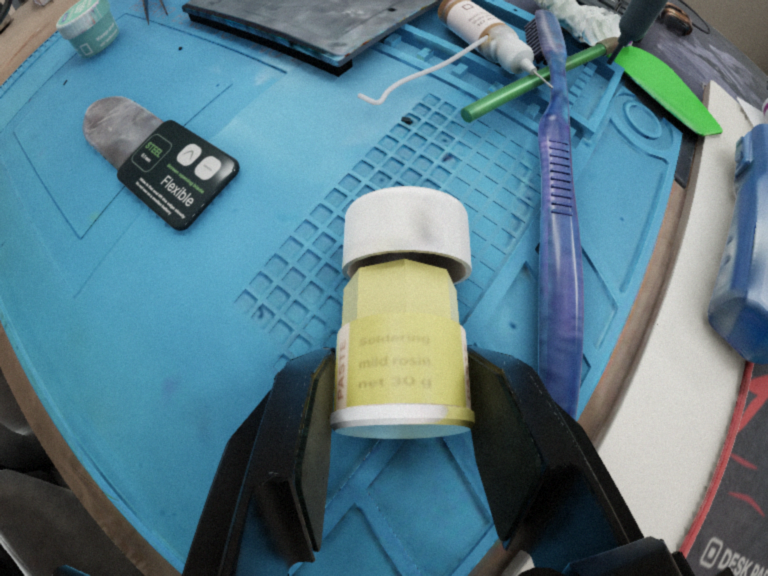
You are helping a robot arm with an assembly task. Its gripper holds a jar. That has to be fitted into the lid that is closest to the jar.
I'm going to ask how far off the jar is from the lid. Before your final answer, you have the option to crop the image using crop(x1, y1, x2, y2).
crop(280, 200, 560, 480)
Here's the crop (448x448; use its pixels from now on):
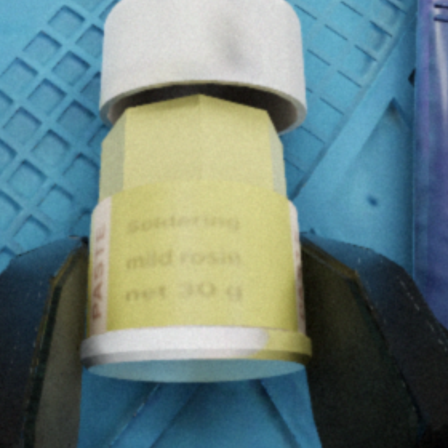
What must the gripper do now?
Swing the jar's rear end 11.9° away from the camera, pivoting on its leading end. Shift the jar 2 mm right and 2 mm towards the camera. Then guide it straight in.
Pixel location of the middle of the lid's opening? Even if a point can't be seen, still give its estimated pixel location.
(203, 118)
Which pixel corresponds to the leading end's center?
(192, 142)
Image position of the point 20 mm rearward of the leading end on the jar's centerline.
(194, 256)
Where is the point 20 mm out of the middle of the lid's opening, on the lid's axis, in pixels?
(203, 238)
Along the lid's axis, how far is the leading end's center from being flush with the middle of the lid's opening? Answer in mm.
3 mm
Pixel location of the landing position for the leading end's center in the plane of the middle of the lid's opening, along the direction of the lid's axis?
(192, 123)
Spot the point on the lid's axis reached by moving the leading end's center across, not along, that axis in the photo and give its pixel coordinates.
(203, 138)
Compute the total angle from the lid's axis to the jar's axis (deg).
11.9
